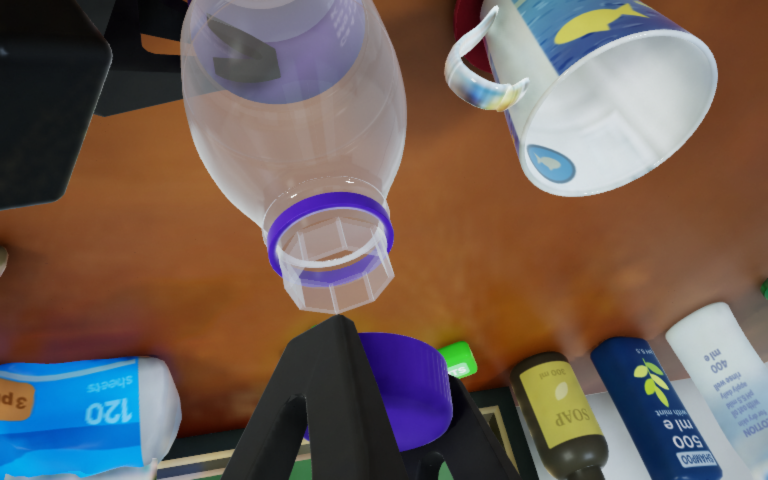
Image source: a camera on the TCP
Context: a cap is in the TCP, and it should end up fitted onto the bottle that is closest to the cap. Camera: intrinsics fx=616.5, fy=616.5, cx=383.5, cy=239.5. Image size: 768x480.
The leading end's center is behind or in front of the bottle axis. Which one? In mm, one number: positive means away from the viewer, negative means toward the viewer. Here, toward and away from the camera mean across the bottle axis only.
-0.3
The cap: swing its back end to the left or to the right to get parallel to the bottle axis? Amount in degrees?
12° right
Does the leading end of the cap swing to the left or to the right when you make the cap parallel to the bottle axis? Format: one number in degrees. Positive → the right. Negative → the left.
-12
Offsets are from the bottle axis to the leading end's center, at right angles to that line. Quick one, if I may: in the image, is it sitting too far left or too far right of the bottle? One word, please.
right
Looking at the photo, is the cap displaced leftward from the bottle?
No
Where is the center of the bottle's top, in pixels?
[340, 282]
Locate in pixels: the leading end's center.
[371, 371]
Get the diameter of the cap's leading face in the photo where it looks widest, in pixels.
152
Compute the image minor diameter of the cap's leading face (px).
73
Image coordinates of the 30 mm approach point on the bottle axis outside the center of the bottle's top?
[369, 407]
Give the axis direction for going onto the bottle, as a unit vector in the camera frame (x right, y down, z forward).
[-0.23, -0.74, 0.63]
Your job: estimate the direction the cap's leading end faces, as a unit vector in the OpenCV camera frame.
[-0.02, -0.77, 0.64]
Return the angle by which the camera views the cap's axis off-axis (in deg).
62
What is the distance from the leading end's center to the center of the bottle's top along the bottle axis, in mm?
22.8
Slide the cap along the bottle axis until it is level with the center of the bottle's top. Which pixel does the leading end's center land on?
[349, 279]
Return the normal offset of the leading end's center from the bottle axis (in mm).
2.0
